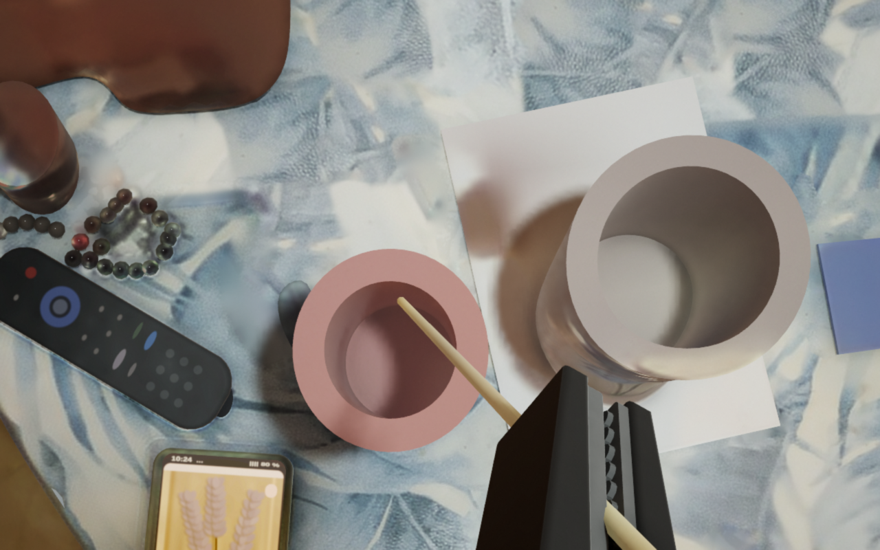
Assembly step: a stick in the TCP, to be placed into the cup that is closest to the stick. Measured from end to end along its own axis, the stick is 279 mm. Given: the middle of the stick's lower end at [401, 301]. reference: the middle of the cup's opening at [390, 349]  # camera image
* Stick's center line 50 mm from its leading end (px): [418, 319]
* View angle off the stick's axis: 10 degrees

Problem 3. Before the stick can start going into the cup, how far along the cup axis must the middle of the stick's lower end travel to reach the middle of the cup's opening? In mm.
Can't tell exactly from nearly end-on: roughly 0 to 40 mm. A look from the side would help.
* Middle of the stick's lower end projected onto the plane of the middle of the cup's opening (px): [403, 305]
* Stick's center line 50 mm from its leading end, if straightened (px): [395, 289]
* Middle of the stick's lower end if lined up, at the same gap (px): [387, 347]

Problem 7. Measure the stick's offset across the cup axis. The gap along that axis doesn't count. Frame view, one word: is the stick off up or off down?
up

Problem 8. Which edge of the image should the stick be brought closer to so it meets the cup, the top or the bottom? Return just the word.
bottom

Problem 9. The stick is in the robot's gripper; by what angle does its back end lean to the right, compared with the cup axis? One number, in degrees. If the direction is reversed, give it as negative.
9

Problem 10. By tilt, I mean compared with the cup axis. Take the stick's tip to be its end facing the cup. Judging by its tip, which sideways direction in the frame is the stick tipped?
Left

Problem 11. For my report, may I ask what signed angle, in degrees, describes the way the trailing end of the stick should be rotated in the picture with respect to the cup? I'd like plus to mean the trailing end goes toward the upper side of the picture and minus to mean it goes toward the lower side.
+11°

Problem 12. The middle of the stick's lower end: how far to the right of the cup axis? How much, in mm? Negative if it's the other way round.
5.0

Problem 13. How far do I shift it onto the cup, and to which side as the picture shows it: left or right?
5.0 mm to the left
